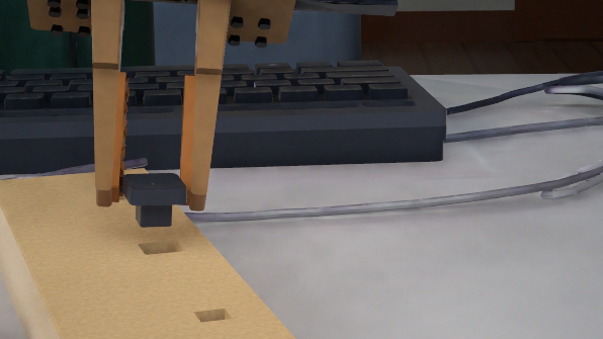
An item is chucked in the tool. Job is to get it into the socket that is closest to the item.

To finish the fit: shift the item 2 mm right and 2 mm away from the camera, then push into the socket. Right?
No. Tilt the item's top 3.7 degrees left, pivoting on its lower end. Then make that move, and push it straight in.

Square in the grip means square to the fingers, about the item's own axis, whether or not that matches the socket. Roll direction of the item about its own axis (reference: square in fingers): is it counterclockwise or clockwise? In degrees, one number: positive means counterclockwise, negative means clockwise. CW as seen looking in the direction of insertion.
11.9
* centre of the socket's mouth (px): (160, 247)
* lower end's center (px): (153, 222)
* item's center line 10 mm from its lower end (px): (154, 186)
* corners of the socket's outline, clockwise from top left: (137, 244), (176, 240), (184, 251), (145, 255)
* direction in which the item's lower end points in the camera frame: [-0.05, 0.96, 0.27]
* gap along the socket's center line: 8 mm
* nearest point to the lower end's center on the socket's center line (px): (160, 220)
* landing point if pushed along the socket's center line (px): (154, 249)
